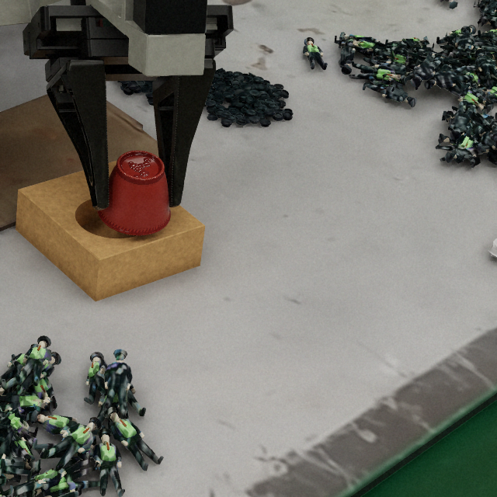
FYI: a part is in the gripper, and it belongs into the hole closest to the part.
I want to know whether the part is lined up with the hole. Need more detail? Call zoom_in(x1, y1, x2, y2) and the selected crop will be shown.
zoom_in(30, 90, 260, 320)
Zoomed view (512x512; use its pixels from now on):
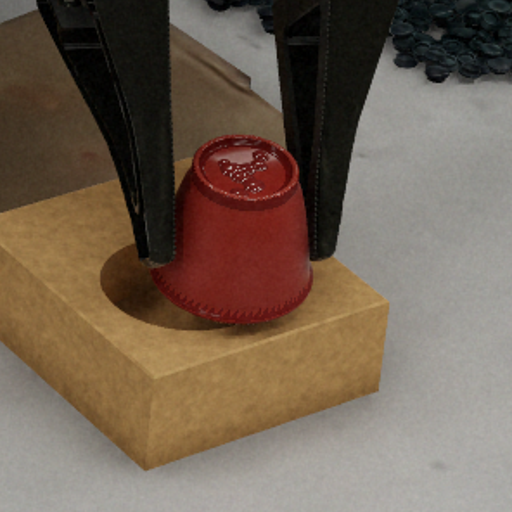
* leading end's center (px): (230, 272)
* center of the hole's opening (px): (185, 283)
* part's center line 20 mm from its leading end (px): (240, 206)
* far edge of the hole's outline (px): (189, 237)
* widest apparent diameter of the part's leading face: 165 px
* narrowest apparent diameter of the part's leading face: 103 px
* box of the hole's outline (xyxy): [100, 237, 269, 330]
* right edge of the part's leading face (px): (312, 282)
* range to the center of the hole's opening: 98.6 cm
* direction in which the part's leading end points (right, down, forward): [-0.15, 0.76, 0.63]
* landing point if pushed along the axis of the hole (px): (228, 291)
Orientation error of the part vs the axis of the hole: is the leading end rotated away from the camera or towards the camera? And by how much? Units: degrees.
6.2 deg away
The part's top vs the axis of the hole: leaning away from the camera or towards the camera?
towards
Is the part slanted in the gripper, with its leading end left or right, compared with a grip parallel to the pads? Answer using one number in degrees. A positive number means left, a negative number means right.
-0.1
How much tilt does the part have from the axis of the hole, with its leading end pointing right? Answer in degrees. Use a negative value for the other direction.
-1.8
